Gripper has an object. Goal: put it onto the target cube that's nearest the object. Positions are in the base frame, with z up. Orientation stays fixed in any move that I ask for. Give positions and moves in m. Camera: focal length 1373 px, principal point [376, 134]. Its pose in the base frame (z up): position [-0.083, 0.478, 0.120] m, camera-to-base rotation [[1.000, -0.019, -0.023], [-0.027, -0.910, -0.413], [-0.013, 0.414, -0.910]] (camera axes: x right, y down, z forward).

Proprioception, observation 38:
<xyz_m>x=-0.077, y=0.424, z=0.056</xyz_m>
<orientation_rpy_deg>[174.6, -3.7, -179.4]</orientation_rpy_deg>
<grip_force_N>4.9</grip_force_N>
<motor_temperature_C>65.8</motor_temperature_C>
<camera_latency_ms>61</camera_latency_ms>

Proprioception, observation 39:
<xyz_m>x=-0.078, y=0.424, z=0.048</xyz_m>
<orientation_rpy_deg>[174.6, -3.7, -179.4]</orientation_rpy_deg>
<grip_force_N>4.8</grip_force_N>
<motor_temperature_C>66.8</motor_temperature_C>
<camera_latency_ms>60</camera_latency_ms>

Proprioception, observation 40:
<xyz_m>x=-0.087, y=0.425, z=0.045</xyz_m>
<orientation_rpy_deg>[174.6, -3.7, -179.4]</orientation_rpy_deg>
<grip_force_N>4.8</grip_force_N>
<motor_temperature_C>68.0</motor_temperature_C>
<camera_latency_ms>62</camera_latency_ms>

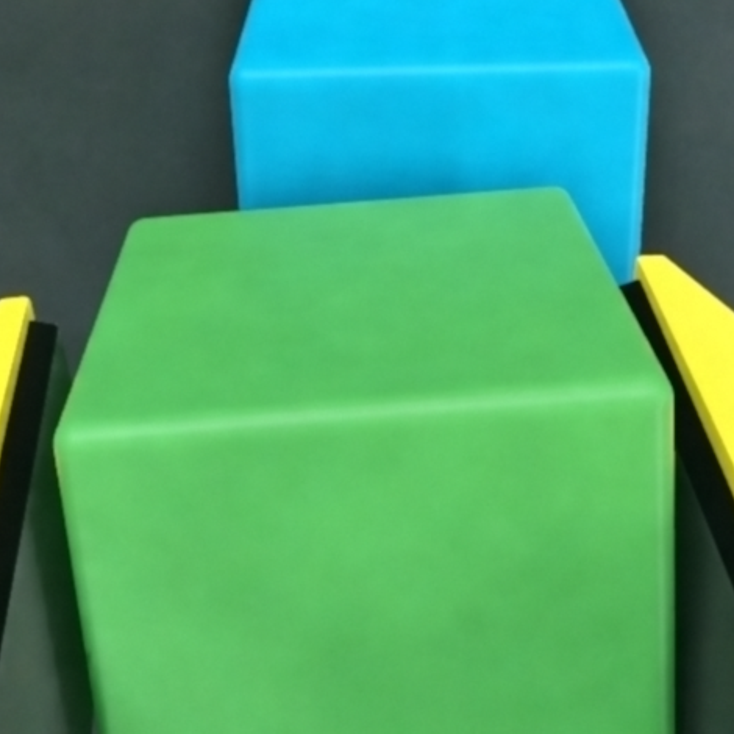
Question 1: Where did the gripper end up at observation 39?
x=-0.078, y=0.424, z=0.048
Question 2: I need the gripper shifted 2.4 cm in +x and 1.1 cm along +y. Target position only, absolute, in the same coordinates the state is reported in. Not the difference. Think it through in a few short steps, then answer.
Now at x=-0.087, y=0.425, z=0.045
Move by x=0.024, y=0.011, z=0.000
x: -0.087 + 0.024 = -0.063
y: 0.425 + 0.011 = 0.436
z: 0.045 + 0.000 = 0.045
Final answer: x=-0.063, y=0.436, z=0.045
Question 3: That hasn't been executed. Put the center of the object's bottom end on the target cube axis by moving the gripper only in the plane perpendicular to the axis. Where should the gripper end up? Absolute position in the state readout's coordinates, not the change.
x=-0.081, y=0.432, z=0.045
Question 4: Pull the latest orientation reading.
[174.6, -3.7, -179.4]
